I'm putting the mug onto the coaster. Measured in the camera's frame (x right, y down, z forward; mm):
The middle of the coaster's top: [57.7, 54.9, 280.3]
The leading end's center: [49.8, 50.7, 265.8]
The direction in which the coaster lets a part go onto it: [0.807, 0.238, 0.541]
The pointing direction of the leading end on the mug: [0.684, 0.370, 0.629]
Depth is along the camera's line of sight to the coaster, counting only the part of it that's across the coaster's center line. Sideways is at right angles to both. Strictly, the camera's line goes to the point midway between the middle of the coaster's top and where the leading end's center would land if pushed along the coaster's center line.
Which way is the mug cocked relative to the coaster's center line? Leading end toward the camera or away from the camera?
Away
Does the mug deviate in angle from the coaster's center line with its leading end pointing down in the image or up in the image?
Down
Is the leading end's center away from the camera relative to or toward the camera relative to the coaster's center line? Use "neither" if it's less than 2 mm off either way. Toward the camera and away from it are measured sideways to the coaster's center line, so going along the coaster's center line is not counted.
Toward
